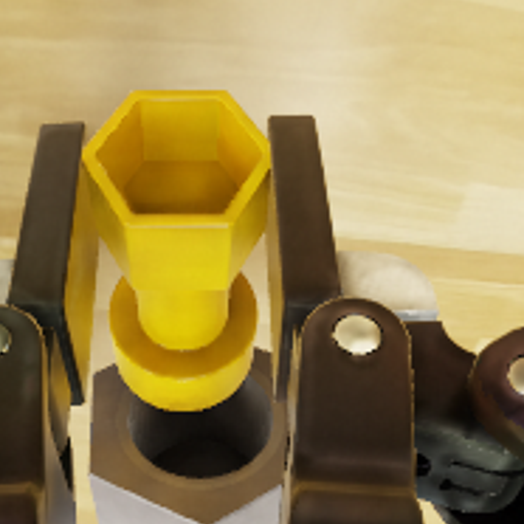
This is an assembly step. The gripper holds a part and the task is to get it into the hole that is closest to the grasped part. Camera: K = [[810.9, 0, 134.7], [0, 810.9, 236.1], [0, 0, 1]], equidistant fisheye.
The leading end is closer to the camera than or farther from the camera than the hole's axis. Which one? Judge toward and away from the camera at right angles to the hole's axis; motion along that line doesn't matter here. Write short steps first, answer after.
Leading end at (184, 348), hole at (200, 416)
Gap along the axis ≈ 7.3 mm
Pushed straight in, it lands at (184, 369)
Its miss has a component of 47.2 px farther from the camera
Scale that way ≈ 3.77 px/mm
Offset = 47.2 / 3.77 = 12.5 mm
Answer: farther
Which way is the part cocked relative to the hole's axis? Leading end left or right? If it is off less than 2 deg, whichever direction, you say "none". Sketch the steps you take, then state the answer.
Leading end at (184, 348)
50 mm back along its center line: (180, 213)
If it were straight, that would be at (177, 153)
The difference has a component of 2.3 px right
At about 6.19 px/mm, that's 2.3 / 6.19 = 0.4 mm
Its tail end leans asin(0.4 / 50) = 0° that way
Answer: none
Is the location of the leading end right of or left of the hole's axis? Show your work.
Leading end at (184, 348), hole at (200, 416)
Gap along the axis ≈ 7.3 mm
Pushed straight in, it lands at (184, 369)
Its miss has a component of 15.2 px left
Scale that way ≈ 4.75 px/mm
Offset = 15.2 / 4.75 = 3.2 mm
Answer: left
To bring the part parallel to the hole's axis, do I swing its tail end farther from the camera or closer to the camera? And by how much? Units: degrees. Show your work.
Leading end at (184, 348)
50 mm back along its center line: (180, 213)
If it were straight, that would be at (177, 153)
The difference has a component of 51.0 px closer to the camera
At about 3.81 px/mm, that's 51.0 / 3.81 = 13.4 mm
Its tail end leans asin(13.4 / 50) = 16° that way, so its leading end points farther from the camera
Answer: farther, 16 deg
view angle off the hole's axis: 35 deg
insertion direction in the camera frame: [0.06, 0.74, 0.66]
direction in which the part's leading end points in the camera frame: [0.06, 0.54, 0.84]
